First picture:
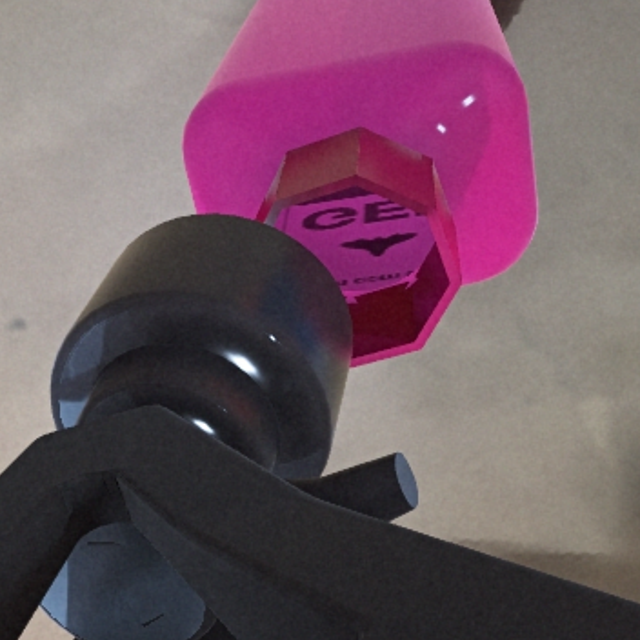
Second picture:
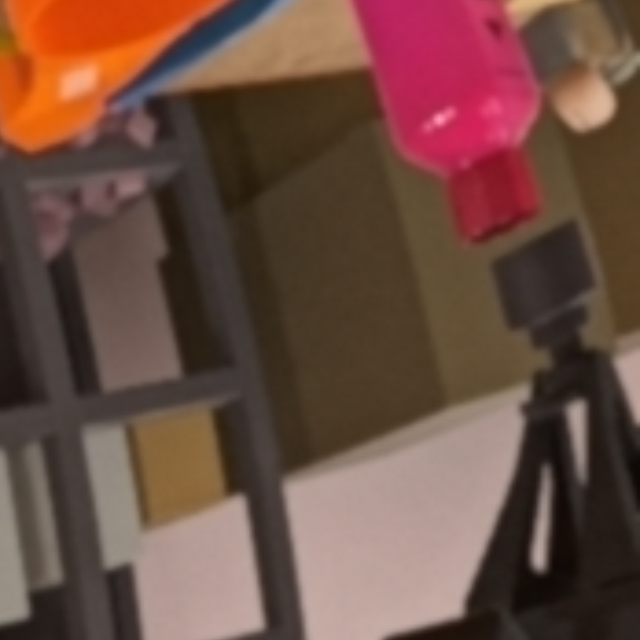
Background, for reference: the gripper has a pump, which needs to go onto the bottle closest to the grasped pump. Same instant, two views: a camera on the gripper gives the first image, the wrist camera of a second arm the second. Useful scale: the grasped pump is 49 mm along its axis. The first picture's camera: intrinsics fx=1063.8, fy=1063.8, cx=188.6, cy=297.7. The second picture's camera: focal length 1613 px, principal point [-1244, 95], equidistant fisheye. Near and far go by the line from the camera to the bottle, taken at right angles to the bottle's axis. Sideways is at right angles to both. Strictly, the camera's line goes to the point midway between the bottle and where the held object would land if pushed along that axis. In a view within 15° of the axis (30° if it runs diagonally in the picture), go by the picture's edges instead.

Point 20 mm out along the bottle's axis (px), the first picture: [344, 352]

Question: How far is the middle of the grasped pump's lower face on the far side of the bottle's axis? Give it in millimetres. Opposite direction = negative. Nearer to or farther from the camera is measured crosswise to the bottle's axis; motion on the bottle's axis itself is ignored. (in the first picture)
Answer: +8.6
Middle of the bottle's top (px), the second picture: [502, 227]
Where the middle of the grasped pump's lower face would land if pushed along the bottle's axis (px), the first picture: [229, 310]
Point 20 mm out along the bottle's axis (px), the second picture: [519, 294]
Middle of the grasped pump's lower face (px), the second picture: [533, 241]
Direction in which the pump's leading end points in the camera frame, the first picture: [0.25, -0.49, 0.84]
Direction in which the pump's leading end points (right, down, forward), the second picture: [-0.09, -0.90, 0.42]
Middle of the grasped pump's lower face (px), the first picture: [224, 330]

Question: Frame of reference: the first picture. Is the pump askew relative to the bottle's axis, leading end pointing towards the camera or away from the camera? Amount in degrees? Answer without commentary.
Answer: 3 degrees towards

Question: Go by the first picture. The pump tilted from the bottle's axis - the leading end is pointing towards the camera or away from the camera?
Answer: Towards
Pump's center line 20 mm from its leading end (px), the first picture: [188, 414]

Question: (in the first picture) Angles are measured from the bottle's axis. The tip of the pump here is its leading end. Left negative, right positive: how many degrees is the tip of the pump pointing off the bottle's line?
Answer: 4°

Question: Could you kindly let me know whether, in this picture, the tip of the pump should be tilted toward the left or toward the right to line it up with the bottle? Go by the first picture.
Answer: The tip should be tilted toward the left.
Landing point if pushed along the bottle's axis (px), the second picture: [528, 223]
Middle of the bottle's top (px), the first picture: [350, 277]
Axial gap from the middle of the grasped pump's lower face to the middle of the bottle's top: 5.6 mm

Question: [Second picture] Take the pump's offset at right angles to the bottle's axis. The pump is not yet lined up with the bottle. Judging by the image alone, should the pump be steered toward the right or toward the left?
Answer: Toward the left

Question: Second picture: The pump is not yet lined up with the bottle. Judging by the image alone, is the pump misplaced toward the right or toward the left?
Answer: Toward the right
